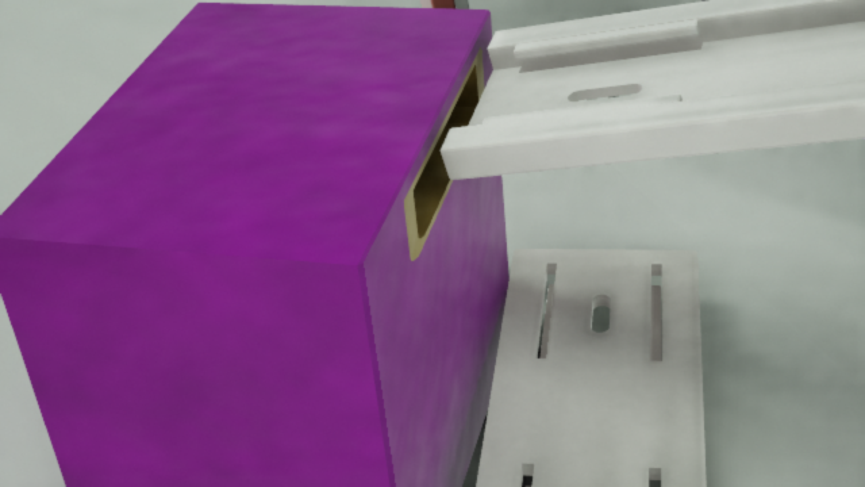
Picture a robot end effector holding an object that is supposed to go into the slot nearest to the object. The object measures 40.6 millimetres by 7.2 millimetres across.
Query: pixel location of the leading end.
[473, 102]
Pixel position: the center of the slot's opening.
[449, 149]
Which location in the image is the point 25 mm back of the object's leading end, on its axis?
[612, 84]
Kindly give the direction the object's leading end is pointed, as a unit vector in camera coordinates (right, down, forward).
[-0.92, 0.08, 0.38]
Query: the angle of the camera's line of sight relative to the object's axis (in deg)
70
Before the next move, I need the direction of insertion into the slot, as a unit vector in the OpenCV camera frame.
[-0.96, -0.07, 0.26]
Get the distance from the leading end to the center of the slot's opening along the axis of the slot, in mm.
3.1
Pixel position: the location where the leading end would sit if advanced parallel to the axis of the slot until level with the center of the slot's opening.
[456, 101]
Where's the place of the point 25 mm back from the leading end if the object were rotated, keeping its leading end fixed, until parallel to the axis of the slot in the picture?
[616, 108]
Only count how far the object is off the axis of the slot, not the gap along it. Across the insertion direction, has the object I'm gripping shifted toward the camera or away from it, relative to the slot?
It has shifted away from the camera.
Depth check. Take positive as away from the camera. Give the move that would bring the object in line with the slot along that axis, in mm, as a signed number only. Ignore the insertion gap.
-3.5
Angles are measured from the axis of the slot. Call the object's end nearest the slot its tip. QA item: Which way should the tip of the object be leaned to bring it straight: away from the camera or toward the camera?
The tip should be leaned 7° toward the camera.
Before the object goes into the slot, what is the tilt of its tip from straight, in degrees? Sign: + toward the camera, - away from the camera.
-7°
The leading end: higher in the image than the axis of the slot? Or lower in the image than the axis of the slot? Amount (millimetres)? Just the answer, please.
8.4 mm higher
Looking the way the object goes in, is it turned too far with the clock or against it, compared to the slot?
Against it
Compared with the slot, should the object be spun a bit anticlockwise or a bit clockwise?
clockwise
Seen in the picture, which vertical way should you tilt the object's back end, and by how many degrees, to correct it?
Down, 9°
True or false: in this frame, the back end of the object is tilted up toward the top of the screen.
True
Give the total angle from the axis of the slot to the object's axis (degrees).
11
